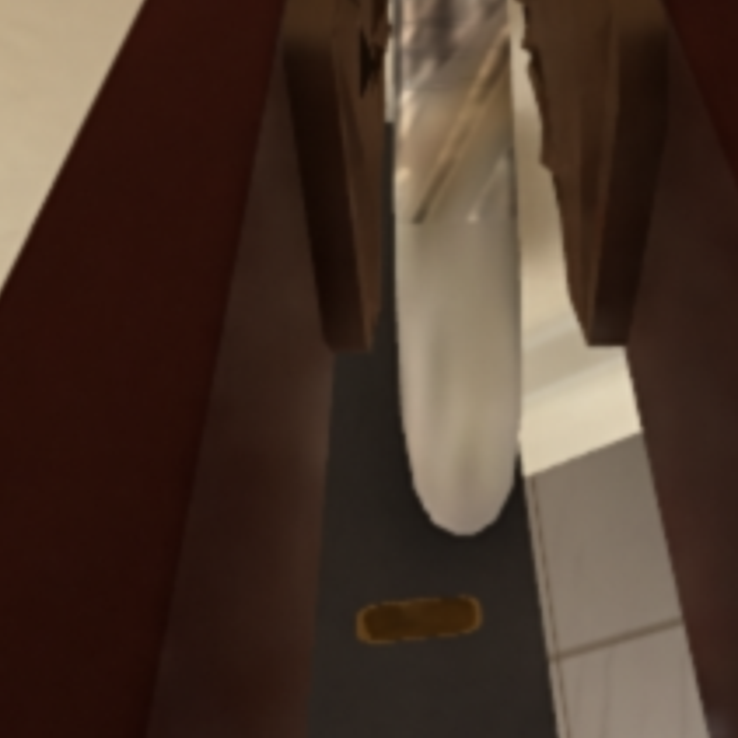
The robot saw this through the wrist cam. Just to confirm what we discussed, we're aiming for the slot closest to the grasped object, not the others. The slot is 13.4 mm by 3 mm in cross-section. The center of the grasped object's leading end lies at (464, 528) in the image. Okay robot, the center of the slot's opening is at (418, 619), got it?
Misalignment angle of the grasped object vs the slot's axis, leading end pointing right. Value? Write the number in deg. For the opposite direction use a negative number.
-1
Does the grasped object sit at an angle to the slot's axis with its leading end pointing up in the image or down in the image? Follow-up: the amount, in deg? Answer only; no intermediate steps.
21° down
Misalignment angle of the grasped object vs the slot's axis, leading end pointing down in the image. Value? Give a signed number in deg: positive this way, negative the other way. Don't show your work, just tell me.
21
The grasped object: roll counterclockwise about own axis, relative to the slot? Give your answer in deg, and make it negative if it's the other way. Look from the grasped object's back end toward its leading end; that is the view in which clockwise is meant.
-1
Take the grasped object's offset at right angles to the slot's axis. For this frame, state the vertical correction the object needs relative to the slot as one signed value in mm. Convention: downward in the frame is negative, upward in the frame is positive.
-3 mm
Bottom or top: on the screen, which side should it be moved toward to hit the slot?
bottom
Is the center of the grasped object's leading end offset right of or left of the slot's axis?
Right
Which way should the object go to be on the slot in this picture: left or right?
left
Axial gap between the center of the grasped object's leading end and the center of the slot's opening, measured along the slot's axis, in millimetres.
Unclear from nearly end-on: probably 13 to 28 mm. A side view would settle it.
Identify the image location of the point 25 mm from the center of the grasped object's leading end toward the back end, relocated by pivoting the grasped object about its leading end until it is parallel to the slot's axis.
(460, 440)
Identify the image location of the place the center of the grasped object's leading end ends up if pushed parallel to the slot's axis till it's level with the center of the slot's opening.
(467, 579)
